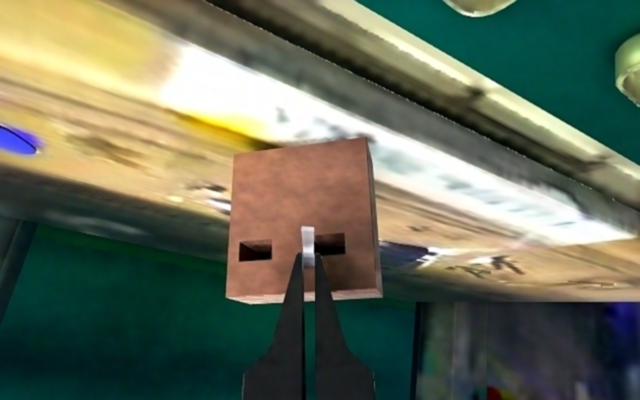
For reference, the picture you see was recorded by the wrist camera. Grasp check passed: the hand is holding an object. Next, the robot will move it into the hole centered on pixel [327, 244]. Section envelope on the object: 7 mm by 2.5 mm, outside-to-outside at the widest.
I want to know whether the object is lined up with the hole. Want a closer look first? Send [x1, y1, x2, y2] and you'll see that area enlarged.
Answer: [230, 180, 360, 310]
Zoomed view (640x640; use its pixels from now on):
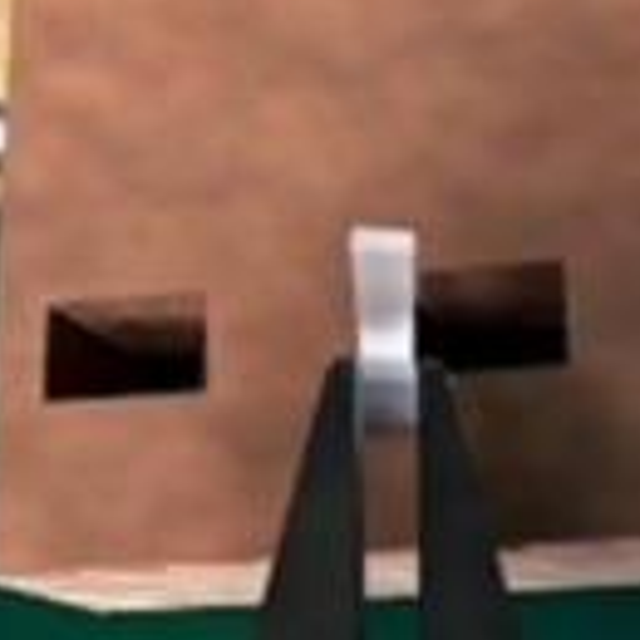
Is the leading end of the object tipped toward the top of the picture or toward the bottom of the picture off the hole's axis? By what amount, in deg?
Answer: down, 5.4°
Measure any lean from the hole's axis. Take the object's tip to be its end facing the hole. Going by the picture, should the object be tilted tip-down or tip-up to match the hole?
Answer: tip-up
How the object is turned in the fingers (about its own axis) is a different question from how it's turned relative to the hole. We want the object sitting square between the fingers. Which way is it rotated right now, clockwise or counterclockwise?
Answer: Right now it's rotated clockwise, by 5.3°.
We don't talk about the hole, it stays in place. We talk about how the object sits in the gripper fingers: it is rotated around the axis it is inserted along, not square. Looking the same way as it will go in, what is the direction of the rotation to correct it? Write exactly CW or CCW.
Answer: CCW
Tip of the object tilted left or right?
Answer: Left
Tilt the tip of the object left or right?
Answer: Right
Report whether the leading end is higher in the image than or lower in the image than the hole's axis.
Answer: lower
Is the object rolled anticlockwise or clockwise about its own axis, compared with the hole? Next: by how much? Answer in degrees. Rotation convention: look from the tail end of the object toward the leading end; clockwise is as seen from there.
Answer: clockwise, 4.5°
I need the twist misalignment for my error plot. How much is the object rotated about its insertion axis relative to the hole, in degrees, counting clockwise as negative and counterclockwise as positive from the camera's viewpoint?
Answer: -4.5°
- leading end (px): (389, 419)
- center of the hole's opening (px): (478, 318)
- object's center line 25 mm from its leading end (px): (382, 275)
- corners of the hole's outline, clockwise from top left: (391, 273), (563, 259), (568, 364), (393, 377)
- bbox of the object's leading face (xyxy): [331, 396, 448, 443]
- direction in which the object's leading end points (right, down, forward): [-0.01, 0.43, 0.90]
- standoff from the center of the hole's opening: 4.4 mm
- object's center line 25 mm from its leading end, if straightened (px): (266, 323)
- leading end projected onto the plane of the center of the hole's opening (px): (407, 432)
